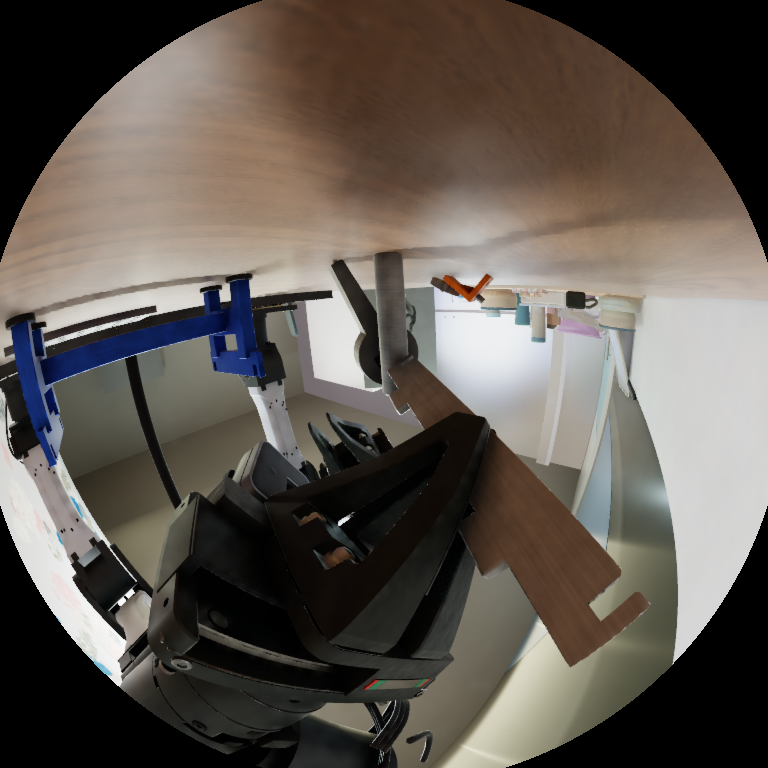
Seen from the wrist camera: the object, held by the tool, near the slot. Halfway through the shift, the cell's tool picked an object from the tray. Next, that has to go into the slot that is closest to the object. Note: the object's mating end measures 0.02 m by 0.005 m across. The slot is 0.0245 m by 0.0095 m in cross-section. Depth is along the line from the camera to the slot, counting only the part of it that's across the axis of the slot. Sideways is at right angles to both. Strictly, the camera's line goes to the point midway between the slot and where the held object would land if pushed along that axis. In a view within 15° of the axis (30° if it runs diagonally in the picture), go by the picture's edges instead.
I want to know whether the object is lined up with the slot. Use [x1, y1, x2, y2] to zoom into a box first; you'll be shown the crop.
[340, 330, 460, 450]
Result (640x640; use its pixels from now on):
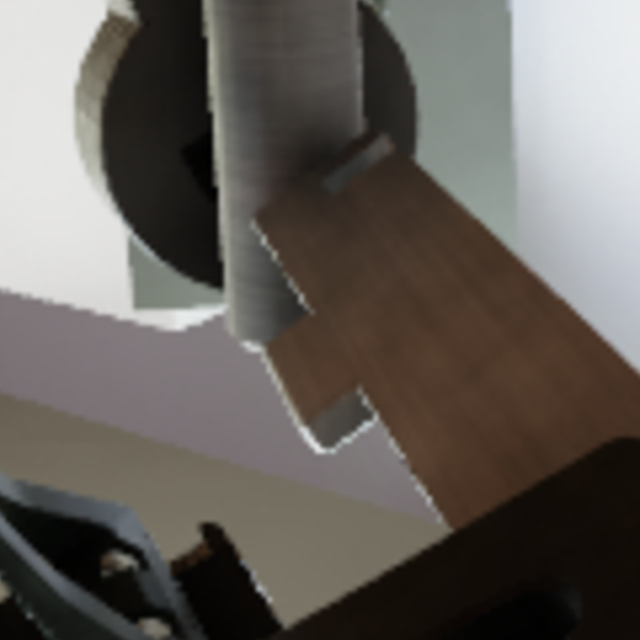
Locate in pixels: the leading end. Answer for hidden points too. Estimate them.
(322, 184)
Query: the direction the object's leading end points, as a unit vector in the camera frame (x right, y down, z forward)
[-0.19, -0.35, 0.92]
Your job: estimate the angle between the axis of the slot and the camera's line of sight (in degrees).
20
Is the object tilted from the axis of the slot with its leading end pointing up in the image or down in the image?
Up
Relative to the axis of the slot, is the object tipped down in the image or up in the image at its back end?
Down
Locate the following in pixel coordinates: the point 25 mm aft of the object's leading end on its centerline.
(375, 248)
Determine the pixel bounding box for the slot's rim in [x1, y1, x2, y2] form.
[178, 62, 349, 204]
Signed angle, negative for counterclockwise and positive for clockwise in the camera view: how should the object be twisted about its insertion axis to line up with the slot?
7°
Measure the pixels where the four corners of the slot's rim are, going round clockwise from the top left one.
(178, 150), (320, 62), (349, 116), (209, 204)
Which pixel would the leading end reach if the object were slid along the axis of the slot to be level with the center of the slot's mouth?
(259, 144)
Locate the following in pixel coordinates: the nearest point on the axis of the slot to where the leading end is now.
(328, 171)
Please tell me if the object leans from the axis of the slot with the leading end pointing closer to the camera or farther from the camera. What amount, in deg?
2° farther
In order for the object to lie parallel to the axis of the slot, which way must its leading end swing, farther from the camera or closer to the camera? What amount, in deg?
2° closer
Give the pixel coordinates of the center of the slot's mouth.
(265, 133)
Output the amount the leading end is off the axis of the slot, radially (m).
0.002
